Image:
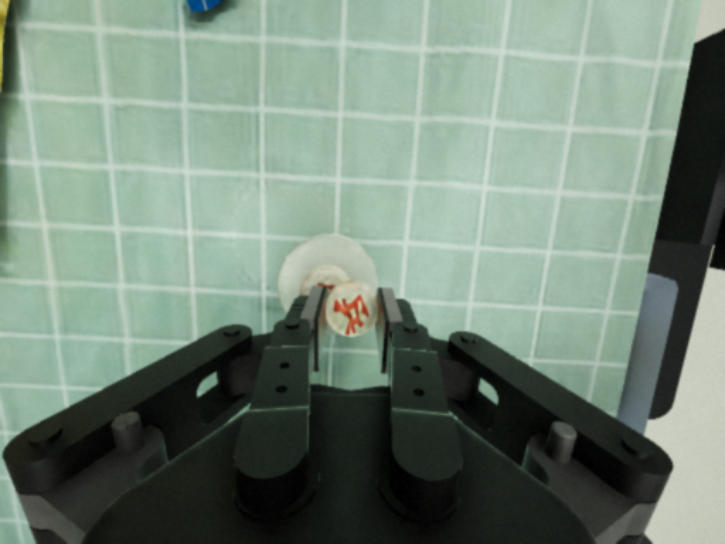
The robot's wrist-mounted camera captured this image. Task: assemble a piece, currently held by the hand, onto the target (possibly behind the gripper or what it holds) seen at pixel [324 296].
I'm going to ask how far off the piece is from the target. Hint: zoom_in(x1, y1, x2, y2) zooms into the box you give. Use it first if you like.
zoom_in(250, 200, 440, 390)
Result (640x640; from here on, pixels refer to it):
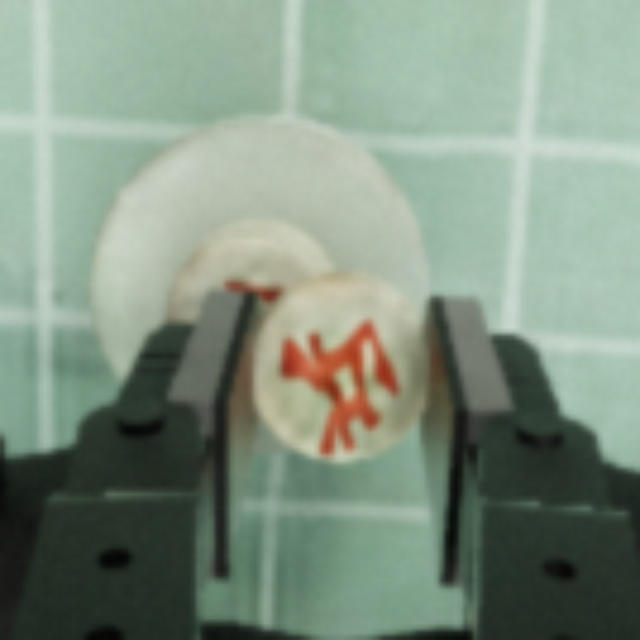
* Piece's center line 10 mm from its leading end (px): (340, 375)
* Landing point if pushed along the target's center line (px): (341, 350)
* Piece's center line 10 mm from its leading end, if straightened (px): (339, 377)
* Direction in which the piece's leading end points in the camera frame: [-0.03, -0.16, 0.99]
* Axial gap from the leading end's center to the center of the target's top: 2.6 mm
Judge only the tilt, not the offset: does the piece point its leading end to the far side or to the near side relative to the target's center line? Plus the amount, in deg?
Far side, 2 deg
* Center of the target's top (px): (250, 324)
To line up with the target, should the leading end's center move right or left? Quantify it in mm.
Left, 13.7 mm
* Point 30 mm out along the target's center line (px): (223, 392)
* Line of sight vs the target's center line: 16 deg
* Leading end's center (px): (341, 355)
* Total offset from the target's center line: 13.7 mm
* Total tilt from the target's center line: 2 deg
